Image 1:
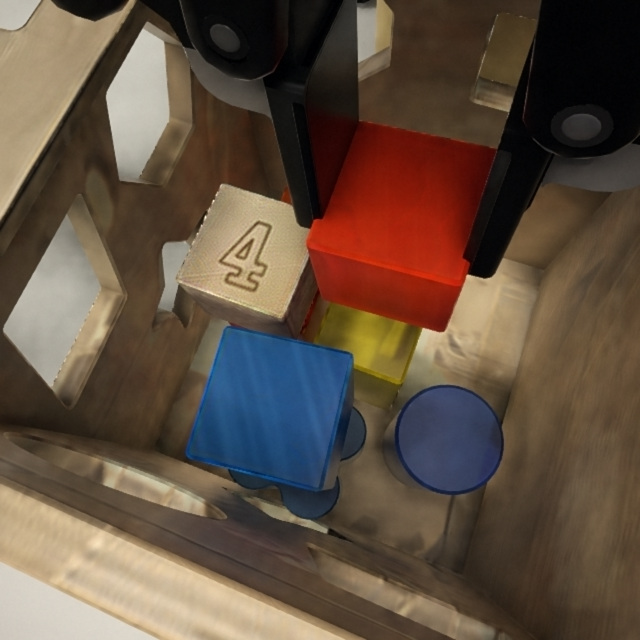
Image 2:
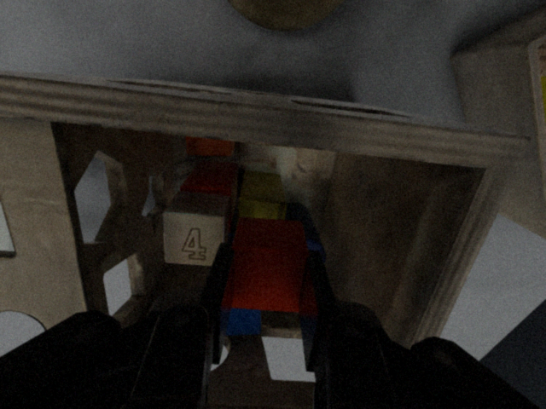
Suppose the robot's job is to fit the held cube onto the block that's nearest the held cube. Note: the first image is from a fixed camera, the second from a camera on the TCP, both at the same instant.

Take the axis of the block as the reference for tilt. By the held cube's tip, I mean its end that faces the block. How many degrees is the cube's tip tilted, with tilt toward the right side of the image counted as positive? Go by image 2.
3°
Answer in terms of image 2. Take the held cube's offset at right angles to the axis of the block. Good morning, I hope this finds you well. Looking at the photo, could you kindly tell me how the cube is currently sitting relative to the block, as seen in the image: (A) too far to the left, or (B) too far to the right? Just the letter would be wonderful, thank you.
B
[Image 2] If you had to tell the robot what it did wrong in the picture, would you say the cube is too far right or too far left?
I'd say it's too far right.
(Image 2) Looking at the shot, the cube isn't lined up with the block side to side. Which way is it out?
Right
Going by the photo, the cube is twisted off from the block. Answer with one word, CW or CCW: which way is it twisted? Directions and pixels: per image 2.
CCW
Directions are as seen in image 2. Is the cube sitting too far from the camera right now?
No
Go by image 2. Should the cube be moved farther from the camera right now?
Yes
